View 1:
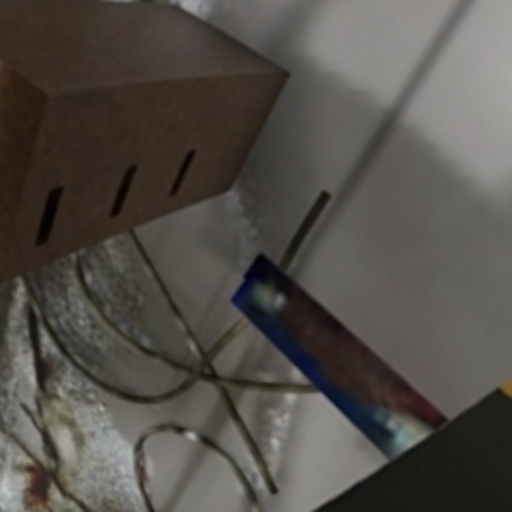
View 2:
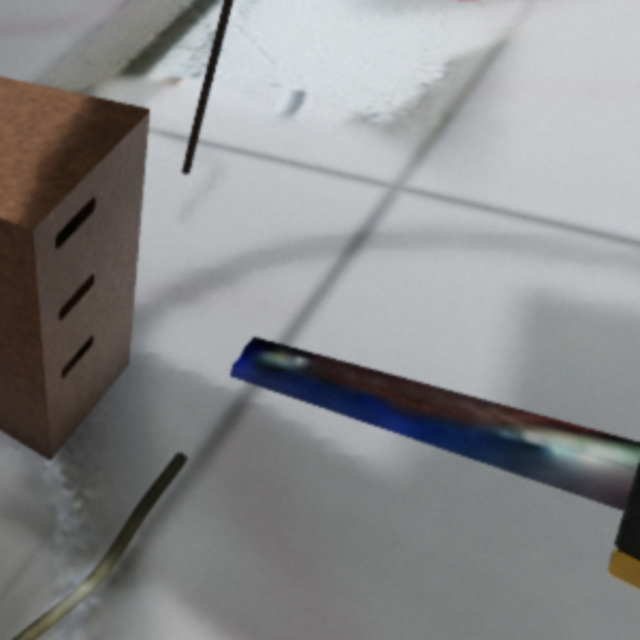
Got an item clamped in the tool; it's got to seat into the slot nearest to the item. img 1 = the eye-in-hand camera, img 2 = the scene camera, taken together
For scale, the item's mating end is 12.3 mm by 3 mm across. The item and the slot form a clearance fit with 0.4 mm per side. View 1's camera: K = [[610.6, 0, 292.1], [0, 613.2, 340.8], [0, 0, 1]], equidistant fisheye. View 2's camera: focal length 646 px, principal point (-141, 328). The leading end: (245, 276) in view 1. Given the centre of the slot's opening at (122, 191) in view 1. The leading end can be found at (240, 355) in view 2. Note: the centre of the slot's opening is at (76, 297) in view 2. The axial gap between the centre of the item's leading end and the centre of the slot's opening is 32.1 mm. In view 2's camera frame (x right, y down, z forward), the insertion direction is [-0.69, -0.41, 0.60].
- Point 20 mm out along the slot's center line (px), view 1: (194, 247)
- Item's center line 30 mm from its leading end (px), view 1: (363, 387)
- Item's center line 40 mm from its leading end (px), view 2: (548, 449)
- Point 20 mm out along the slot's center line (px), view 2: (169, 337)
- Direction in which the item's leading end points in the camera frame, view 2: [-0.64, -0.29, 0.71]
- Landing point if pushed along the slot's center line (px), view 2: (83, 289)
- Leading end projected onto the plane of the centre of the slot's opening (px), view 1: (125, 182)
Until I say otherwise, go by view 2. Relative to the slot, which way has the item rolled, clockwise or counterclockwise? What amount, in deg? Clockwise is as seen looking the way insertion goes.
Clockwise, 15°
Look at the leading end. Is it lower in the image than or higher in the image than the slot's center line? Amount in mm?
Higher, 2 mm
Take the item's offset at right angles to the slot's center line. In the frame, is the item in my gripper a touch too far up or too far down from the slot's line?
up
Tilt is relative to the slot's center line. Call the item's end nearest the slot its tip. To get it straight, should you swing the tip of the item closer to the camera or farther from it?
closer
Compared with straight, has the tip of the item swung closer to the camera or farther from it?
farther
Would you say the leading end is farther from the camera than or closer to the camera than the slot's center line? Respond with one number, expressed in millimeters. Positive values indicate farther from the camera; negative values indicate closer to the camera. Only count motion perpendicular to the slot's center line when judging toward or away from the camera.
1
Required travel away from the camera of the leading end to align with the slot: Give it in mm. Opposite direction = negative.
-1
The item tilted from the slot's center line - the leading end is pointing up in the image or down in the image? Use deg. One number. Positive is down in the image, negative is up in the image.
6
